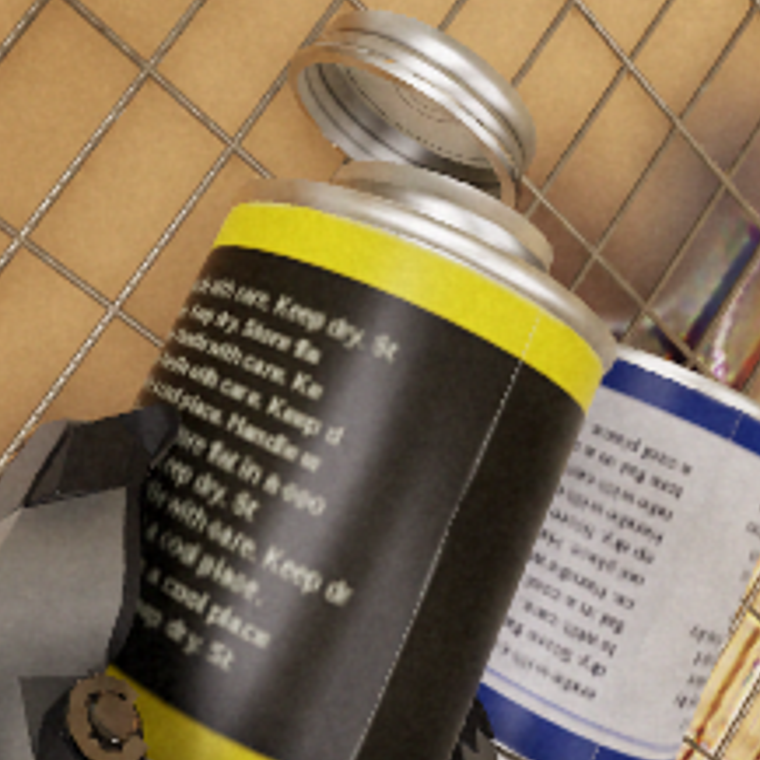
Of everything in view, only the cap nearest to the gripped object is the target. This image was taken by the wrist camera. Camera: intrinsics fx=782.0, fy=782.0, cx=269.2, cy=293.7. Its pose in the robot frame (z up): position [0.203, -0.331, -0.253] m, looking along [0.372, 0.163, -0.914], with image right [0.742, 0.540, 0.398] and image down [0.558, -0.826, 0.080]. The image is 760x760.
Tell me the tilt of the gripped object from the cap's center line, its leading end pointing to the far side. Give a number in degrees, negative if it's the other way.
2
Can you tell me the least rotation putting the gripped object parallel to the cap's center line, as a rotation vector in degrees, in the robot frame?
[6, 0, -7]
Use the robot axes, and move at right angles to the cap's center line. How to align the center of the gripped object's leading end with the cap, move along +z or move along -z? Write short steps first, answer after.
Move right ≈ -14.2 mm, along [0.90, -0.02, 0.44]
Move to the far side ≈ 5.2 mm, along [0.44, 0.05, -0.89]
z: -14.2 × 0.44 + 5.2 × -0.89 = -10.9 mm
Answer: -z
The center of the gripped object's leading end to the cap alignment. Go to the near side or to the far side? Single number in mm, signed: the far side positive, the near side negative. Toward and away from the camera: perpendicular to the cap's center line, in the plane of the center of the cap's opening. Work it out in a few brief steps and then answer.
Leading end at (439, 221), cap at (396, 143)
Gap along the axis ≈ 9.7 mm
Pushed straight in, it lands at (468, 177)
Its miss has a component of 10.7 px to the near side
Scale that way ≈ 2.07 px/mm
Offset = 10.7 / 2.07 = 5.2 mm
Answer: 5.2
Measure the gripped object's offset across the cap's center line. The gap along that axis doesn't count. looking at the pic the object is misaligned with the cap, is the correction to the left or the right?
to the left
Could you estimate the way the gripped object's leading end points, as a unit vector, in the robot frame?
[-0.12, 0.99, -0.05]
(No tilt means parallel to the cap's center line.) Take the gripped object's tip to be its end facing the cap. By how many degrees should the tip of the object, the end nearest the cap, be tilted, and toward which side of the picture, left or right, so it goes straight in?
9° to the right
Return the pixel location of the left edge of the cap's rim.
(297, 79)
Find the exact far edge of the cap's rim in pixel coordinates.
(379, 177)
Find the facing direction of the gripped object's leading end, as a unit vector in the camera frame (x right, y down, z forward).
[0.43, -0.89, 0.16]
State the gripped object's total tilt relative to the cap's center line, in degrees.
9
